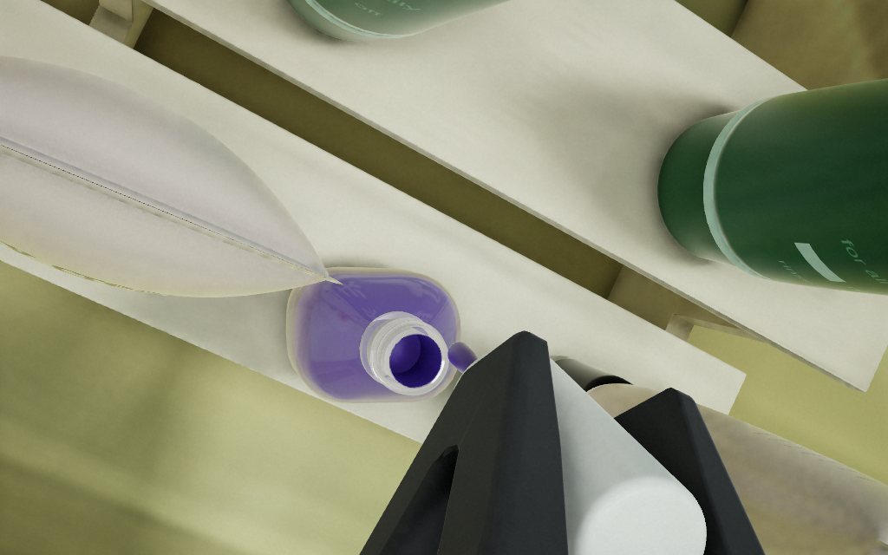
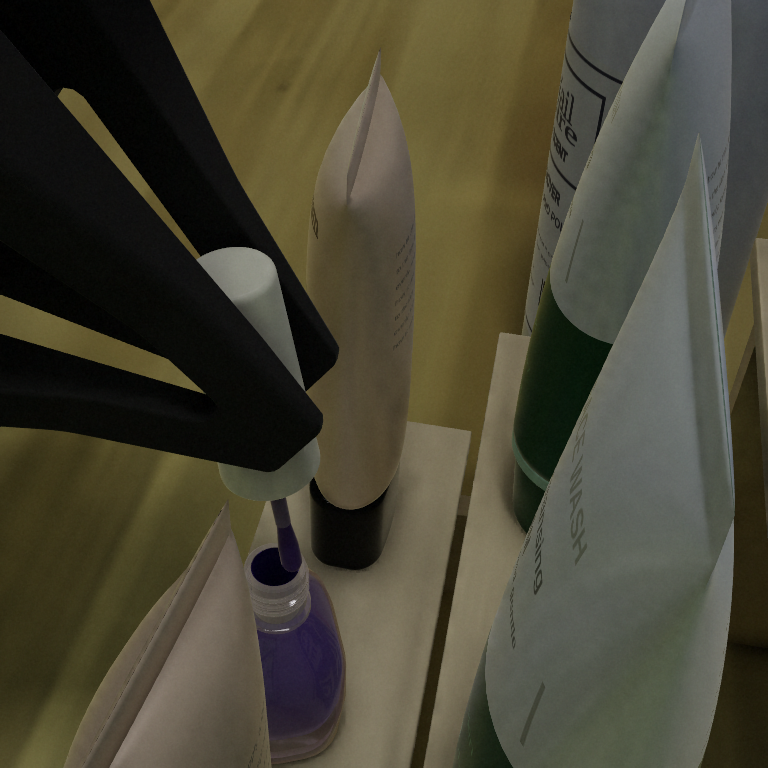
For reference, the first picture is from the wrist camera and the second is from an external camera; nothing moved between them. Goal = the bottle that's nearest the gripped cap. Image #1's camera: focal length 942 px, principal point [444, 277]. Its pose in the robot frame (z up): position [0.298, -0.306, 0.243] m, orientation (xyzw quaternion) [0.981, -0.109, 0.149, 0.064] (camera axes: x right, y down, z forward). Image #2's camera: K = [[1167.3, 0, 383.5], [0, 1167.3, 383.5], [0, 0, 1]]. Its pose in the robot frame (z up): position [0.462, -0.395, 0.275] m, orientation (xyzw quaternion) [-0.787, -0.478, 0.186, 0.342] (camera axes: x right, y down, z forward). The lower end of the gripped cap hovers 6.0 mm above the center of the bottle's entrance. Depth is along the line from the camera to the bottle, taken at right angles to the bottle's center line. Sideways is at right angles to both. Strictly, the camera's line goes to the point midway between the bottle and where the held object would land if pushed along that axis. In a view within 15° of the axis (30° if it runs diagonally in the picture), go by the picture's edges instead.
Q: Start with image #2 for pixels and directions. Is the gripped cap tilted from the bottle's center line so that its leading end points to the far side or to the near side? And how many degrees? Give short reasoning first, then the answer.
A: If it were straight, the gripped cap would be seen about 37° from end-on
It's seen about 40° from end-on
Its back end leans 40 - 37 = 3° to the far side, so its leading end points to the near side
Final answer: near side, 3 degrees
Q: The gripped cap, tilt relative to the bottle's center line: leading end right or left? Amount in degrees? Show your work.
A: Leading end at [292, 566]
50 mm back along its center line: [248, 366]
If it were straight, that would be at [286, 372]
The difference has a component of 37.3 px left
At about 6.4 px/mm, that's 37.3 / 6.4 = 5.8 mm
Its back end leans asin(5.8 / 50) = 7° that way, so its leading end points right
Final answer: right, 7 degrees
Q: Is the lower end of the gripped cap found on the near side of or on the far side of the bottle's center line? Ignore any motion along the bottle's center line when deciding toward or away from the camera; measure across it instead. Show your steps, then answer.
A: Image #2: leading end at [292, 566], bottle at [275, 566]
Image #1: leading end at [457, 351], bottle at [416, 361]
Let g be the gap along the axis, d the offset away from image #2's camera, and s the offset to the right in image #2
s ≈ 3.4 mm
In image #2 it looks -0.2 mm out along the axis: 0.6 g + 0.8 d - 0.01 s = -0.2
In image #1 it looks 4.8 mm out along the axis: 0.33 g - 0.87 d - 0.37 s = 4.8
Solving: g = 6.0 mm, d = -4.7 mm
Final answer: near side
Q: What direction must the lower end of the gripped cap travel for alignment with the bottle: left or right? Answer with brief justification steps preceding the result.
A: Leading end at [292, 566], bottle at [275, 566]
Gap along the axis ≈ 6.0 mm
Pushed straight in, it lands at [293, 585]
Its miss has a component of 17.6 px right
Scale that way ≈ 5.25 px/mm
Offset = 17.6 / 5.25 = 3.4 mm
Final answer: left
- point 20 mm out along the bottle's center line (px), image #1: [453, 384]
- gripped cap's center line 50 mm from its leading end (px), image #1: [570, 471]
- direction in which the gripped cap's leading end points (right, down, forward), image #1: [-0.25, -0.20, 0.95]
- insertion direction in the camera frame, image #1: [-0.31, -0.09, 0.95]
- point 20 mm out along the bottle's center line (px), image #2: [271, 498]
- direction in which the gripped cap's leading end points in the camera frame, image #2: [0.09, 0.73, 0.67]
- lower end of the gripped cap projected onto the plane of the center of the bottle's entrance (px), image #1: [445, 345]
